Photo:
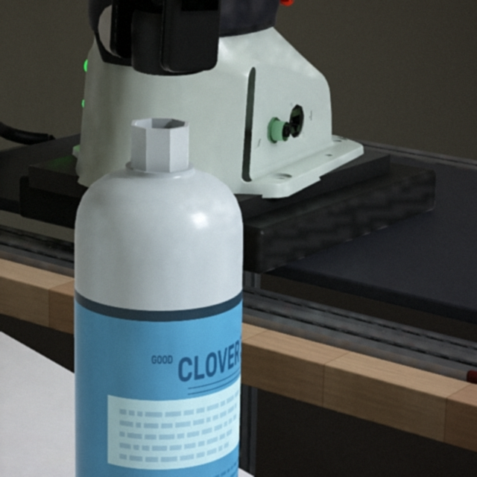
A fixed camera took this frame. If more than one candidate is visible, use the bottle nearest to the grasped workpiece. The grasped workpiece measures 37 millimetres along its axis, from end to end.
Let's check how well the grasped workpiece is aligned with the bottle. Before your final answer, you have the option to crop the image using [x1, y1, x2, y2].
[100, 40, 230, 170]
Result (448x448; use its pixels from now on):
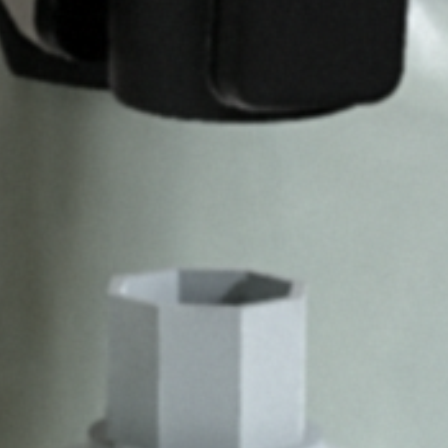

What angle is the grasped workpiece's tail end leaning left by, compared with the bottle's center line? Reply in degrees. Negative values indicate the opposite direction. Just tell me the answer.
+1

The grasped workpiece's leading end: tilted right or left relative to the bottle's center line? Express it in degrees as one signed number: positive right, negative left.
+1

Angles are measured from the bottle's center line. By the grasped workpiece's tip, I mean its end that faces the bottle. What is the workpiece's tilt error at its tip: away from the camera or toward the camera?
The tip is off by 2° away from the camera.

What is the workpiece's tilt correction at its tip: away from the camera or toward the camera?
The tip needs 2° toward the camera.

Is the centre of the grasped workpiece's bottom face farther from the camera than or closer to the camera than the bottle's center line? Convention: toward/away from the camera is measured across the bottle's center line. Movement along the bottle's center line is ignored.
closer

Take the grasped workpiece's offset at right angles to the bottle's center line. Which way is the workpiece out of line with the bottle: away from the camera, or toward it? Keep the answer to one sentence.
It is out of line toward the camera.

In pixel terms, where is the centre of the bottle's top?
[207, 287]

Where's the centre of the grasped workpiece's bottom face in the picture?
[239, 99]

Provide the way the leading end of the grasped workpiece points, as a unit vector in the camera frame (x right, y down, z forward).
[-0.01, 0.95, 0.30]

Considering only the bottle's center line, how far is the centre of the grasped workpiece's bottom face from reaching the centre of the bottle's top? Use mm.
21.1 mm

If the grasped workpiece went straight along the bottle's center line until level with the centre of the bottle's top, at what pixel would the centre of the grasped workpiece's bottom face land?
[237, 294]
